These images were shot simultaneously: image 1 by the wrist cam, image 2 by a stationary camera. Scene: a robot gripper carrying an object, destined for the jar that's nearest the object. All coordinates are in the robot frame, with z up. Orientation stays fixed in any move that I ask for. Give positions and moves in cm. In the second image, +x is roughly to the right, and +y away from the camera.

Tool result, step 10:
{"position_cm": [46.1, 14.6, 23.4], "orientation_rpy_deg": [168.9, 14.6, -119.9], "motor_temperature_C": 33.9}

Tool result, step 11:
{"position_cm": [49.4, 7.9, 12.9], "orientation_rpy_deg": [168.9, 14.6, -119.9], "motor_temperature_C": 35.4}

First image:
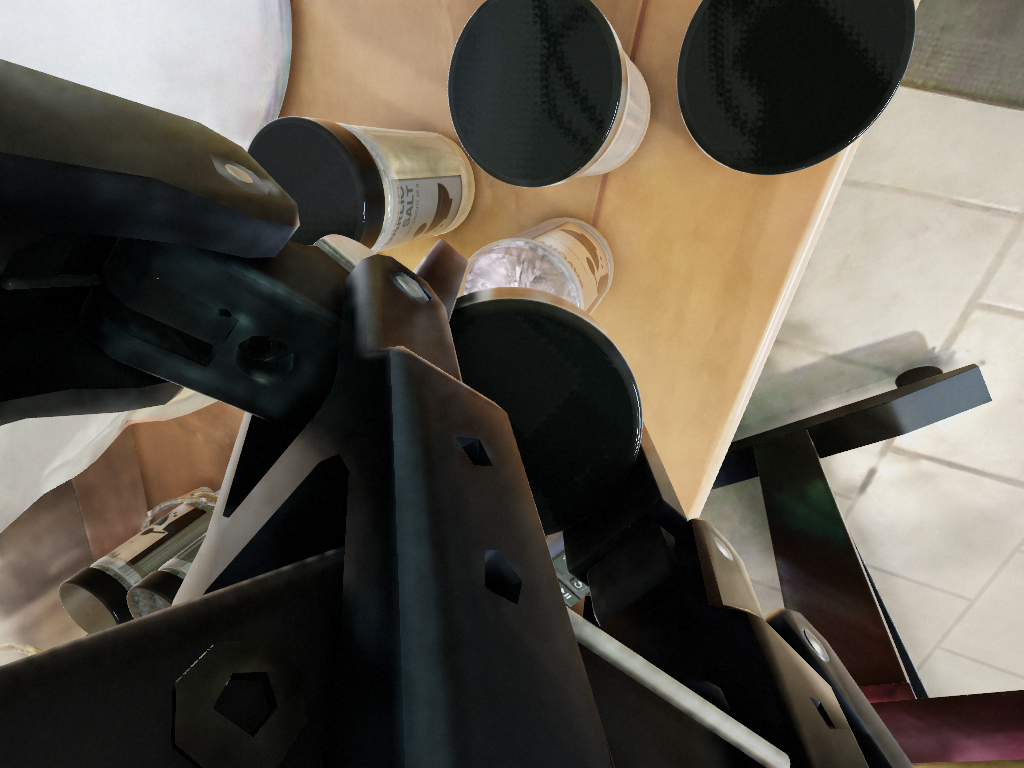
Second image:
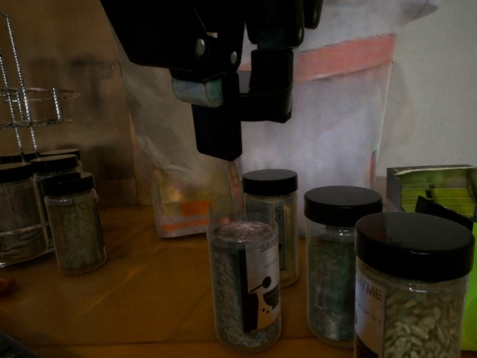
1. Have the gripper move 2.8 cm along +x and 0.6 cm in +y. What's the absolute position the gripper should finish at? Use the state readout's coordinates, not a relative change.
[52.2, 8.5, 12.9]

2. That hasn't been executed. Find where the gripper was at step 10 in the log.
[46.1, 14.6, 23.4]

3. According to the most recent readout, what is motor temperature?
35.4 C
